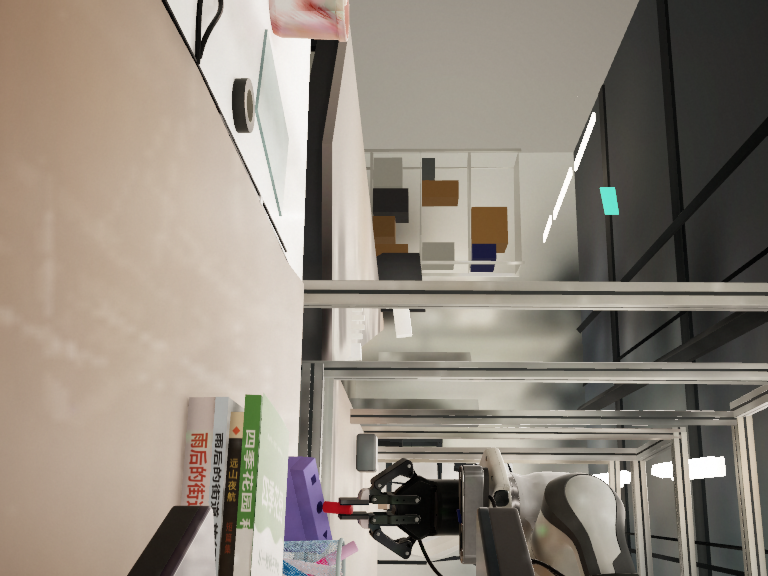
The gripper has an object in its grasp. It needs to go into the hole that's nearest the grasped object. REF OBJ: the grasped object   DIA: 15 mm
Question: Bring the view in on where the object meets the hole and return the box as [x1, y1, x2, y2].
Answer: [280, 460, 380, 560]
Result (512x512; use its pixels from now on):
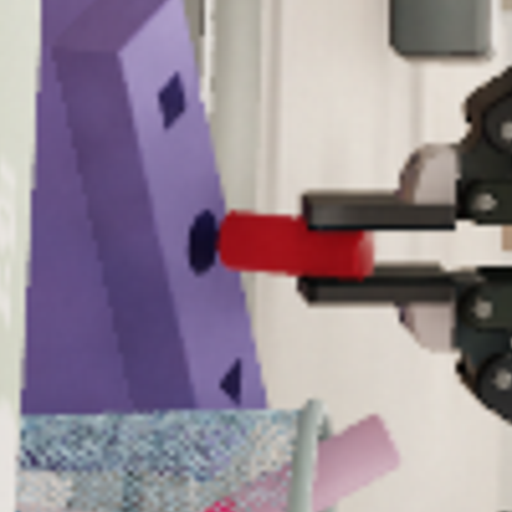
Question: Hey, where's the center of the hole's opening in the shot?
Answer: (203, 242)
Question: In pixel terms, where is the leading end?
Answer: (226, 239)
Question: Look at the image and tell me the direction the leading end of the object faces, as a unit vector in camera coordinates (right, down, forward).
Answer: [-0.95, 0.00, 0.32]
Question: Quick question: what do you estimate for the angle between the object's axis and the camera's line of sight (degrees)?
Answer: 68°
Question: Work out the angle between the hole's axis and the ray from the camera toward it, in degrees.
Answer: 60°
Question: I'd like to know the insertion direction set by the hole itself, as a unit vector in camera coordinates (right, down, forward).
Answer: [-0.90, 0.00, 0.44]
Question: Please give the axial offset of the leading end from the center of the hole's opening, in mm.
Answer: 5.6 mm
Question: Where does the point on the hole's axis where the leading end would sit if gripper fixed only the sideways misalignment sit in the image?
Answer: (221, 245)
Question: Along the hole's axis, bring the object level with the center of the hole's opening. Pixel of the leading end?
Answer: (207, 237)
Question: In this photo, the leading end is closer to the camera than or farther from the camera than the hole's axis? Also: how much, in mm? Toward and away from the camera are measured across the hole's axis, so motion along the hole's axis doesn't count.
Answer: Unclear from this view: somewhere between 5.0 mm closer and 7.0 mm farther. I'd look again from closer, or from another side.
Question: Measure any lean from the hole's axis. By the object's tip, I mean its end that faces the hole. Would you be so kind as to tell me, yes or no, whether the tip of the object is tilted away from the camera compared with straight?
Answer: No
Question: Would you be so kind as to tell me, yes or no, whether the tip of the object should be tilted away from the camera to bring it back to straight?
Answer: Yes
